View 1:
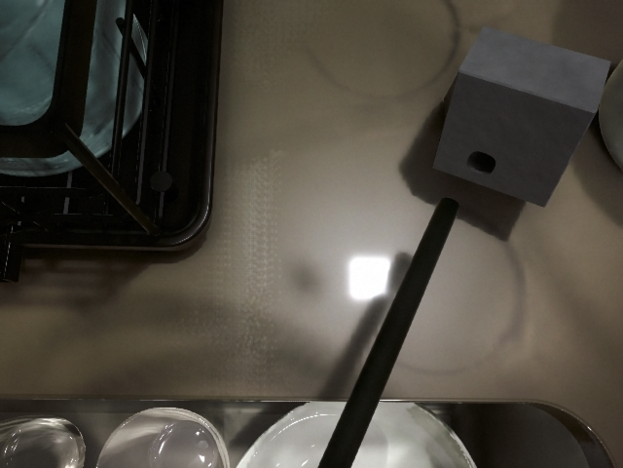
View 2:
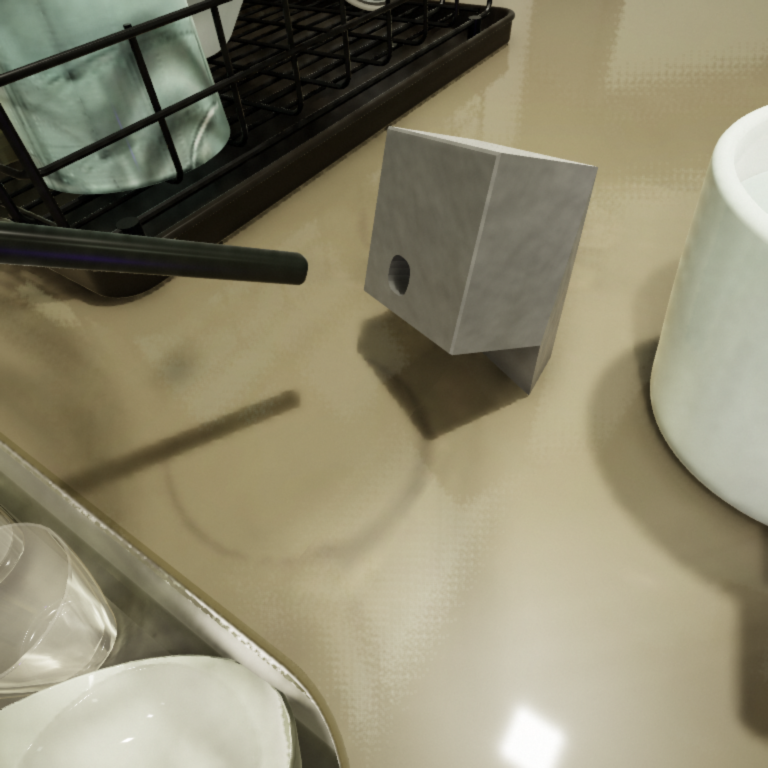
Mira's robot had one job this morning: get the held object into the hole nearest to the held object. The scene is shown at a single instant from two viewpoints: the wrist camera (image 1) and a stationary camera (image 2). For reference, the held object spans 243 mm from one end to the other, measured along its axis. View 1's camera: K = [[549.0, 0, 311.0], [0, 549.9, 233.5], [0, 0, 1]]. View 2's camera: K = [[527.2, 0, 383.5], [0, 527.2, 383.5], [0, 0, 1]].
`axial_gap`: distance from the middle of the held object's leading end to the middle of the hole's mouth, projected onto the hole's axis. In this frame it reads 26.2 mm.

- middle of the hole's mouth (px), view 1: (481, 163)
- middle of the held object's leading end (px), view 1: (449, 204)
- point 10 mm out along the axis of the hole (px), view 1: (473, 180)
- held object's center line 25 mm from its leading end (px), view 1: (429, 250)
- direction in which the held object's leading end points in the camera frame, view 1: [0.42, -0.64, 0.64]
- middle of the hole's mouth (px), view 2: (398, 275)
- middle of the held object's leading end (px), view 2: (303, 269)
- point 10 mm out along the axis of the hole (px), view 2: (366, 275)
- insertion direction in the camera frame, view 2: [0.85, -0.11, 0.51]
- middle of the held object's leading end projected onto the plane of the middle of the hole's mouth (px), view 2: (391, 269)
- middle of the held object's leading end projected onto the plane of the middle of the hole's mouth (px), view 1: (470, 158)
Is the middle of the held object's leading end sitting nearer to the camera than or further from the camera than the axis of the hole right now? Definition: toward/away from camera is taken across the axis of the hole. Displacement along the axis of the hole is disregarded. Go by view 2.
further
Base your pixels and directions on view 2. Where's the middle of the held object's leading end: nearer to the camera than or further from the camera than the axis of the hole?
further
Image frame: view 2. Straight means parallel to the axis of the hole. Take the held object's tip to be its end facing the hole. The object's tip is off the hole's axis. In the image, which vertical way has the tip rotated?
Down
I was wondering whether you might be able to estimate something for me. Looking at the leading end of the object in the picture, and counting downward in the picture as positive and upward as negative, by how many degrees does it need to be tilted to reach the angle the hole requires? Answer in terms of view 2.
-4.7°
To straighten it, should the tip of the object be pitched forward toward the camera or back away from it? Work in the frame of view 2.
The tip should be pitched forward toward the camera.
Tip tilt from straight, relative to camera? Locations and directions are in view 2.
3.2° away from the camera.
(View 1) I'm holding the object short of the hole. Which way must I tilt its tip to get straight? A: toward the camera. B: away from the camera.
A
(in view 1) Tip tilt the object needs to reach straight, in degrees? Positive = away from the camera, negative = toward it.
-5.6°
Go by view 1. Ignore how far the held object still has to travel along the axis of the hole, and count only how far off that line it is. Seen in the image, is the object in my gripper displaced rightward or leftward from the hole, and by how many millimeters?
Leftward, 4.2 mm
